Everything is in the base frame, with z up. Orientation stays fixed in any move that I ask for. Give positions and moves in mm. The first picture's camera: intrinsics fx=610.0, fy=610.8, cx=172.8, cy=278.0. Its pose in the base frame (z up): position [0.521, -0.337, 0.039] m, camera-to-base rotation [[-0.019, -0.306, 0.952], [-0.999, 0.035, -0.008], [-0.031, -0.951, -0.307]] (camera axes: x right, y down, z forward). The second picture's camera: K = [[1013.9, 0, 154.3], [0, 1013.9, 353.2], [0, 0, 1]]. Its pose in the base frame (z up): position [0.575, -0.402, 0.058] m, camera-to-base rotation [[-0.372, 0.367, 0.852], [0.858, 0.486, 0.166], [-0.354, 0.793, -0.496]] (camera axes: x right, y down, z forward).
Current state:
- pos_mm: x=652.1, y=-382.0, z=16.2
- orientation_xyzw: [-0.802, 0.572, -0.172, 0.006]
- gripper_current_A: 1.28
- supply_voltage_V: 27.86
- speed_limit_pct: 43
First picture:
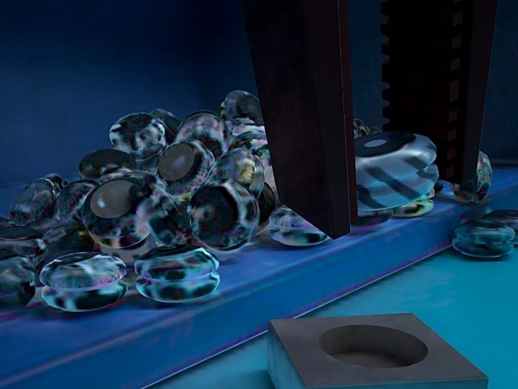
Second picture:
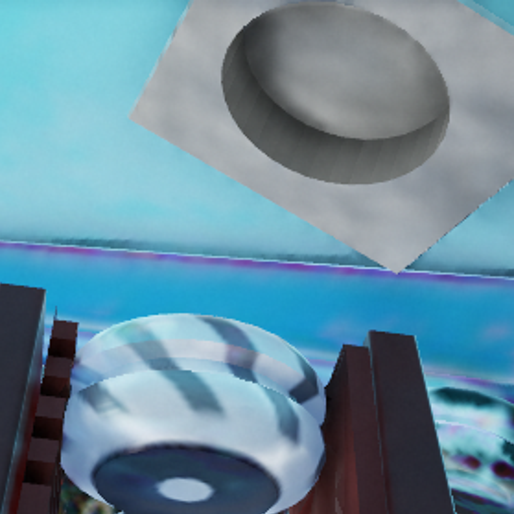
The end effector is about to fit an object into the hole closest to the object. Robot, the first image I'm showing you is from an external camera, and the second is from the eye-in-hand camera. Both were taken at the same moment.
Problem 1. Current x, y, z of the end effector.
x=652.1, y=-382.0, z=16.2
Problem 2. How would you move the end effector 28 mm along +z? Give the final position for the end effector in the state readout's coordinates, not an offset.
x=652.1, y=-382.0, z=44.2
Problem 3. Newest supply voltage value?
27.86 V
